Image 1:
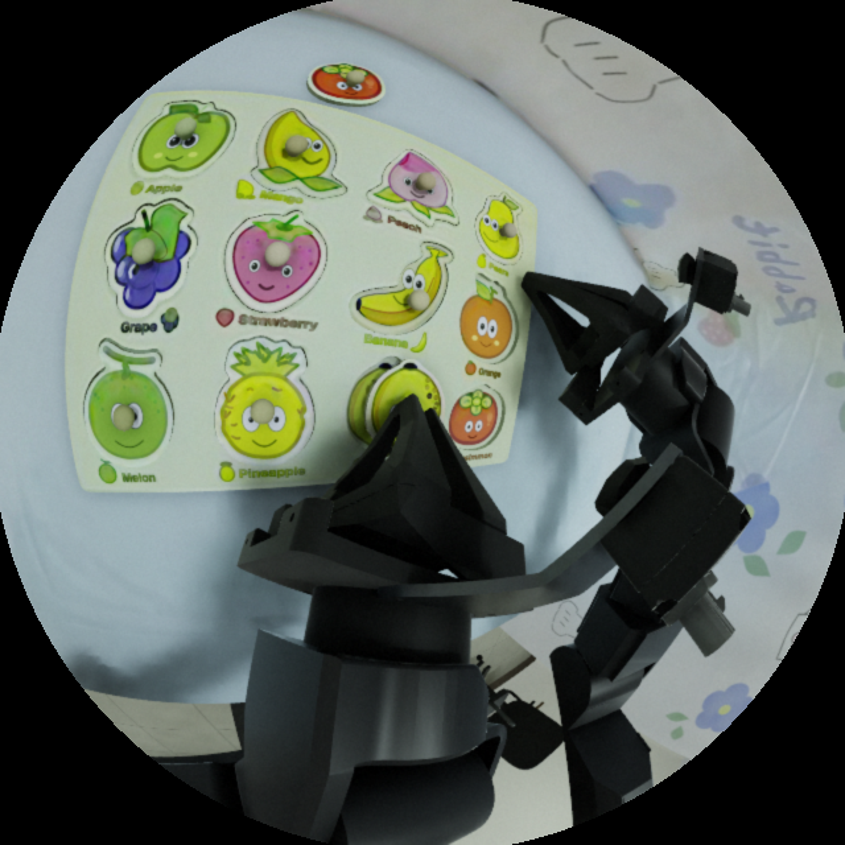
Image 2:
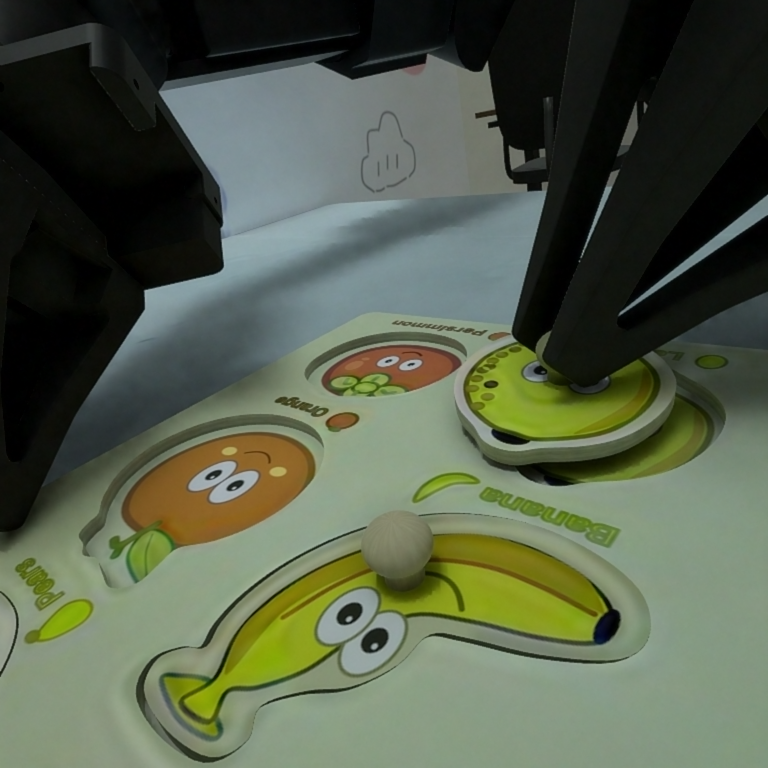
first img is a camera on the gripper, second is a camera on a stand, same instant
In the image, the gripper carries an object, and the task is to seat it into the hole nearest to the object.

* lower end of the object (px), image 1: (405, 410)
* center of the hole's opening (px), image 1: (387, 408)
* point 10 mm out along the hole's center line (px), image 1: (395, 412)
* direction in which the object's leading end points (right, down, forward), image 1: [-0.45, -0.19, 0.87]
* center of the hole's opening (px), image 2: (598, 412)
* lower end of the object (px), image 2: (558, 391)
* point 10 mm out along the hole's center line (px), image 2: (596, 374)
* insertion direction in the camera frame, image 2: [0.20, 0.88, 0.43]
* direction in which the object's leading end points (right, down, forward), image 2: [0.15, 0.84, 0.52]
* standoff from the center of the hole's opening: 3.8 mm
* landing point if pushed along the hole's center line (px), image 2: (559, 404)
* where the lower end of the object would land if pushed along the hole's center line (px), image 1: (402, 409)
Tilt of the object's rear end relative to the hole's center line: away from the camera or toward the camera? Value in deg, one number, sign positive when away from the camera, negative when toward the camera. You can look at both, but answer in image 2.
-5
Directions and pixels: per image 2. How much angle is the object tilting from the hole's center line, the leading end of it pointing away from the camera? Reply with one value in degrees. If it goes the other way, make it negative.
+5
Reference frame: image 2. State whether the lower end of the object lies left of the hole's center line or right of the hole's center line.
left
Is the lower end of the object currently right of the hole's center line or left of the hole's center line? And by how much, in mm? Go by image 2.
left, 8.5 mm
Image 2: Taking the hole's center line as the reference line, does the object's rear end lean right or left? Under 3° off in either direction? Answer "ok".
right
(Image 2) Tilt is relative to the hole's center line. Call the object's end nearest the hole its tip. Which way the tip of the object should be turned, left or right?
It should be turned to the right.
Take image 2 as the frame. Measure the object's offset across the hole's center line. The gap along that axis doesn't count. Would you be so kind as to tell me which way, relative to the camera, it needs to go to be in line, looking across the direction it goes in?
Toward the camera
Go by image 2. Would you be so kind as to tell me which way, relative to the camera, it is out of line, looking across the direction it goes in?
Away from the camera
